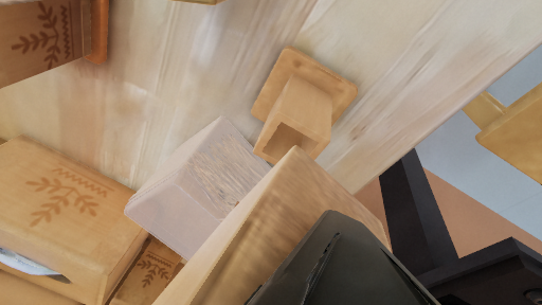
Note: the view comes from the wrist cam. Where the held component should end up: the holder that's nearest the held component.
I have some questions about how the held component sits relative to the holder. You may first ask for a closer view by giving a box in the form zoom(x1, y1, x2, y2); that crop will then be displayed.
zoom(160, 15, 450, 305)
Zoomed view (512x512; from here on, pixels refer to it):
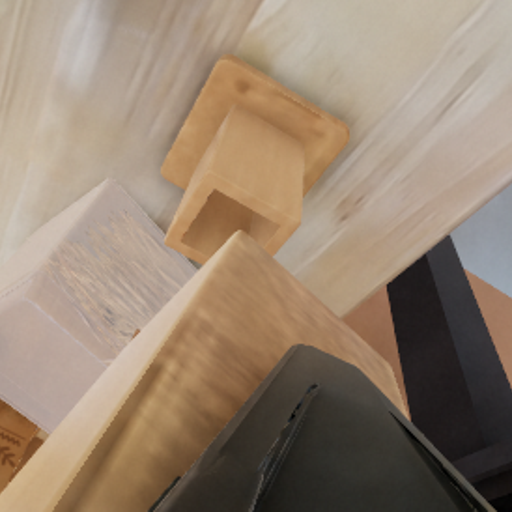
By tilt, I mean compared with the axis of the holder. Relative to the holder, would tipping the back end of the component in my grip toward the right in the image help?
Yes
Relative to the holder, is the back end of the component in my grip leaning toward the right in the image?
No
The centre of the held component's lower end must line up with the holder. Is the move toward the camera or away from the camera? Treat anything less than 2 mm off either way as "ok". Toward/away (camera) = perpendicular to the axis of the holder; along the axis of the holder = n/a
ok
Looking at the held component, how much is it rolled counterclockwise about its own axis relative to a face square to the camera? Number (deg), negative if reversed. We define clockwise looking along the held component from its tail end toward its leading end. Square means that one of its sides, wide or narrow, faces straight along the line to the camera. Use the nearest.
-29.1
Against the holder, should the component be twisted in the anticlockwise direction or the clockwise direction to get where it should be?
anticlockwise
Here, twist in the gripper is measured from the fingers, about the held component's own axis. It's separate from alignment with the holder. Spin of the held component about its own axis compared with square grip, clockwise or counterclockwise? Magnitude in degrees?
Clockwise, 7.5°
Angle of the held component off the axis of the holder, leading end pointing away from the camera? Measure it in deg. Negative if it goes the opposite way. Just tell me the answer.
21.9
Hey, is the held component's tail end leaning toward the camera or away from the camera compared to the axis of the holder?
Toward
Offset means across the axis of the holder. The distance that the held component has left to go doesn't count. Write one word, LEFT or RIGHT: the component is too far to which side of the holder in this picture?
RIGHT
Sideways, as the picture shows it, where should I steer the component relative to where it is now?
Further left
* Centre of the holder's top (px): (228, 234)
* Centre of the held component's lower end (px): (247, 358)
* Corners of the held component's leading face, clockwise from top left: (240, 225), (393, 366), (253, 474), (120, 351)
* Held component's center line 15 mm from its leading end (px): (236, 396)
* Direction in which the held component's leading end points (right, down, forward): [0.23, -0.24, 0.94]
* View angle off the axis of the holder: 36.6°
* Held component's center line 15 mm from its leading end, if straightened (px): (238, 419)
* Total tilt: 22.4°
